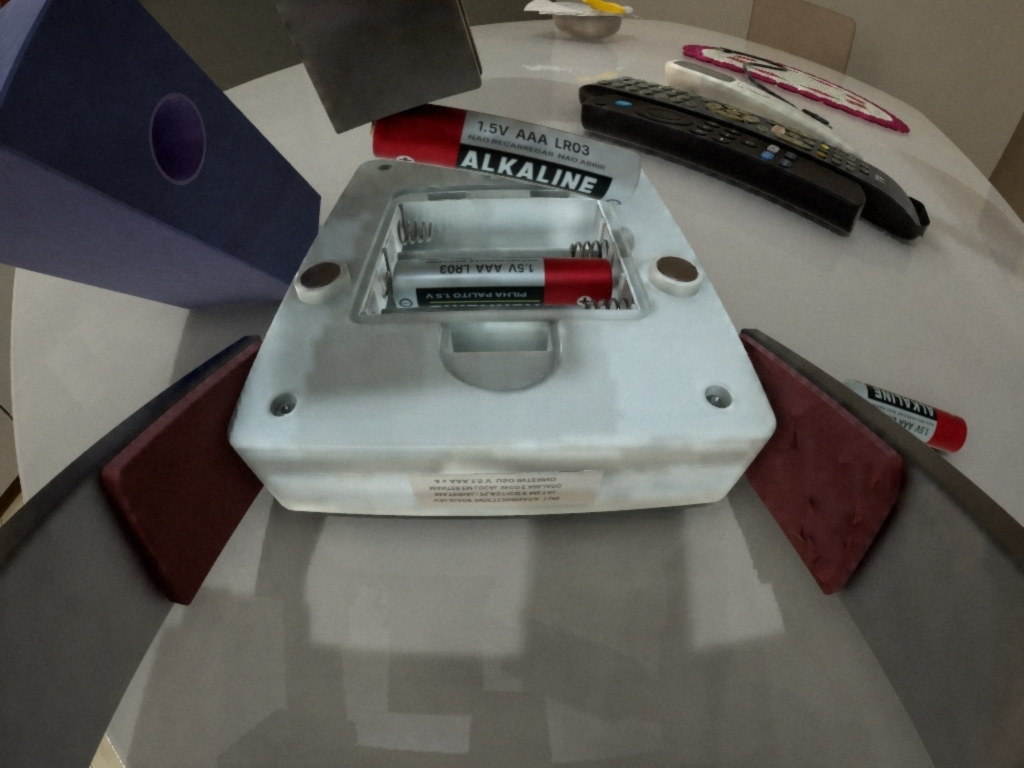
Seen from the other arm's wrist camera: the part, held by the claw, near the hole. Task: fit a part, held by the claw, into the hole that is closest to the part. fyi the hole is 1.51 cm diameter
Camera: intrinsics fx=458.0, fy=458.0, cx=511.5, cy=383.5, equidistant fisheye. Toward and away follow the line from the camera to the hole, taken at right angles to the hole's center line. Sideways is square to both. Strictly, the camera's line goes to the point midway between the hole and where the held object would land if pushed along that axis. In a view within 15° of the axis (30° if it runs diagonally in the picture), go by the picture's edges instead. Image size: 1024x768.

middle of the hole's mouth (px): (179, 138)
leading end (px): (372, 127)
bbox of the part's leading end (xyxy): [364, 97, 379, 156]
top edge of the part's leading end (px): (377, 97)
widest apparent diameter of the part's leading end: 60 px
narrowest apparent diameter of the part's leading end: 11 px
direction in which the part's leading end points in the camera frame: [-0.97, -0.13, -0.21]
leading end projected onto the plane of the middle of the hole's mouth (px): (204, 158)
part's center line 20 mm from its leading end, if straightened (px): (496, 118)
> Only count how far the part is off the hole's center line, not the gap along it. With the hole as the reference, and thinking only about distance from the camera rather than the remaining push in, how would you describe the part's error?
Further from the camera than the target
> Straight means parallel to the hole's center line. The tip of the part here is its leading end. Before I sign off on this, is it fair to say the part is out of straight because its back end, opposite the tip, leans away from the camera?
Yes
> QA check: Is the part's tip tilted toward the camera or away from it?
The tip is tilted 4° toward the camera.
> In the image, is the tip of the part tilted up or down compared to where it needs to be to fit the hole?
up
